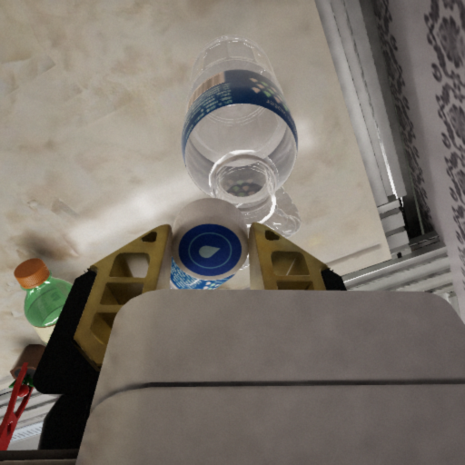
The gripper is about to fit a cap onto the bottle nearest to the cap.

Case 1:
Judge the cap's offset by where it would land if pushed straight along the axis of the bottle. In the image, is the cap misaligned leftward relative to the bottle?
Yes

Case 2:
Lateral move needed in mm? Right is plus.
15.9 mm

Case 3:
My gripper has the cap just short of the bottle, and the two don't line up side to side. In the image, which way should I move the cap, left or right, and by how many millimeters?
Right, 15.9 mm

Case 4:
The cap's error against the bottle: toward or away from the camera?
Away

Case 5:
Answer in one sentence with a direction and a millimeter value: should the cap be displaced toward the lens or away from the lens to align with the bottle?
It should be displaced 3.9 mm toward the lens.

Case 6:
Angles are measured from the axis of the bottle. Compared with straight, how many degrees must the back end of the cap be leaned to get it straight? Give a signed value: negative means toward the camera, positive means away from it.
+9°
